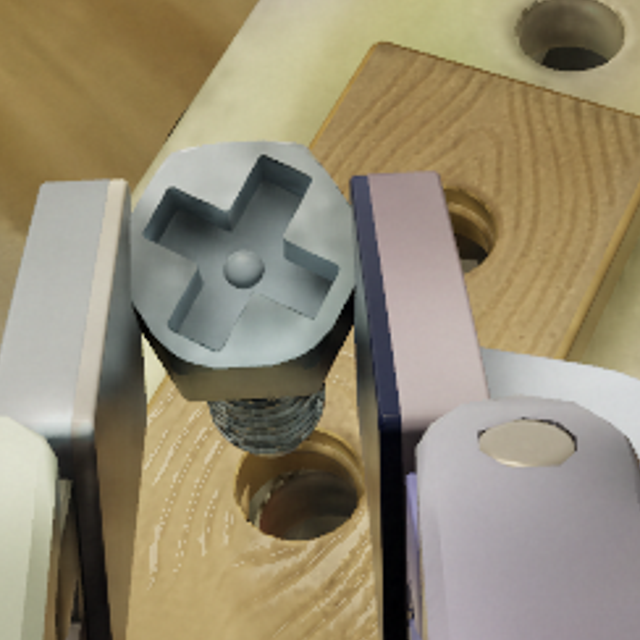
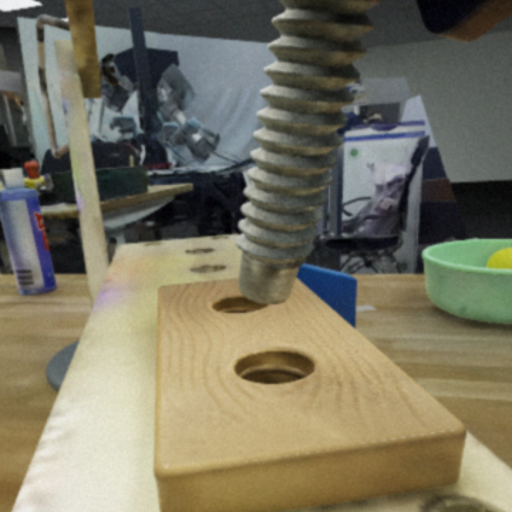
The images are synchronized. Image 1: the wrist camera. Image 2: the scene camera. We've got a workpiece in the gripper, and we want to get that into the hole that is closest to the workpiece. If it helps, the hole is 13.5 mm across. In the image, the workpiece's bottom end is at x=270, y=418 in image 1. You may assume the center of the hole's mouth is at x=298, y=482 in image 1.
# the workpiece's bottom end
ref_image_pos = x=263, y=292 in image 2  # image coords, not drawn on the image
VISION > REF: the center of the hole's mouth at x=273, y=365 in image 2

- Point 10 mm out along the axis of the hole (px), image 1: x=290, y=432
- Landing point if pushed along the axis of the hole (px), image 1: x=282, y=484
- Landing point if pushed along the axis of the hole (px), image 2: x=266, y=368
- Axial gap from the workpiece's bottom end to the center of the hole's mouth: 13 mm
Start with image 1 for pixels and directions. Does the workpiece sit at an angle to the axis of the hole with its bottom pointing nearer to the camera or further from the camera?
Further
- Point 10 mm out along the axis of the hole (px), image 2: x=272, y=309
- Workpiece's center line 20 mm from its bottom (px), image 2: x=292, y=161
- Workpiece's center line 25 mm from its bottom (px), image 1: x=257, y=348
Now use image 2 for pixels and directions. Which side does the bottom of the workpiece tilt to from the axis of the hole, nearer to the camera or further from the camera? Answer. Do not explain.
Further
